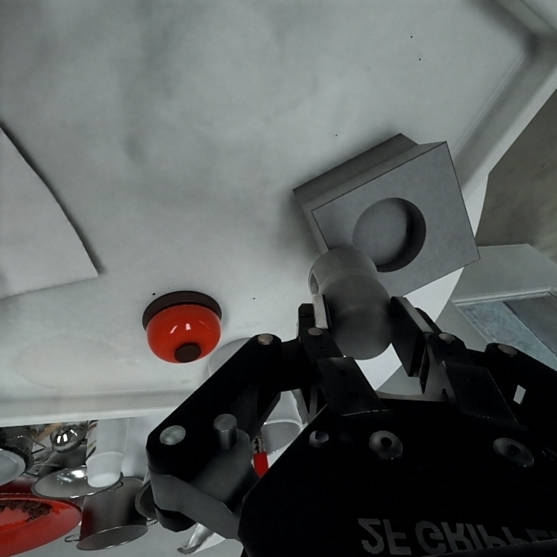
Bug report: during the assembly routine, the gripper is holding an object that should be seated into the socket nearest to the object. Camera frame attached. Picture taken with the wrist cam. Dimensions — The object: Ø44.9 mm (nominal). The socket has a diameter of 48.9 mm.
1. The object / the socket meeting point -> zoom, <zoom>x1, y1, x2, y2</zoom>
<zoom>250, 140, 490, 380</zoom>
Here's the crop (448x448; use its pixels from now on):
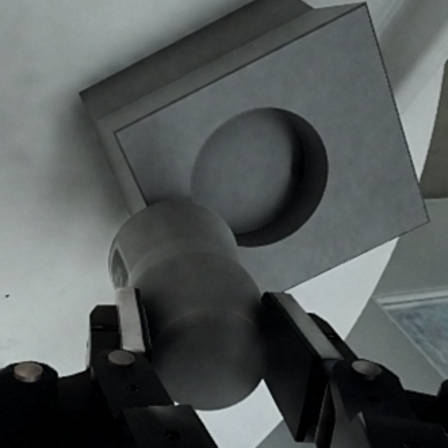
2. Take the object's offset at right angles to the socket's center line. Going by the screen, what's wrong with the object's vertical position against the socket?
It's low
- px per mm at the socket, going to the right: 2.8
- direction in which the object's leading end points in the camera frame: [0.05, -0.35, 0.93]
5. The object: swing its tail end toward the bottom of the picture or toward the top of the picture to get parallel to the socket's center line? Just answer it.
up
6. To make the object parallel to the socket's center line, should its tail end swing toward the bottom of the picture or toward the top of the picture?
up
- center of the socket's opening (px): (259, 179)
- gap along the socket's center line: 5 mm
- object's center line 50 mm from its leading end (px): (197, 328)
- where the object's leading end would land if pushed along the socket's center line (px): (169, 258)
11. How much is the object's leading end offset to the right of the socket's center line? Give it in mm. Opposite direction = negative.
-30
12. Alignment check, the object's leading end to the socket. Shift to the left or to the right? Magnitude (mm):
right, 30 mm
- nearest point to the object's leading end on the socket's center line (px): (265, 182)
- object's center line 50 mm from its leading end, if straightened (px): (221, 322)
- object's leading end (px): (172, 262)
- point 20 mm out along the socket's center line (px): (285, 192)
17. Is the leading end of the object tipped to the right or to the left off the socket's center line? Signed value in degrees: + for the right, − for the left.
7
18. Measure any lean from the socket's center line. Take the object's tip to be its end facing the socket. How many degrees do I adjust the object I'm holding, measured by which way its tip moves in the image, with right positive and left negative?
-7°
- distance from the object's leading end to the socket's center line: 41 mm
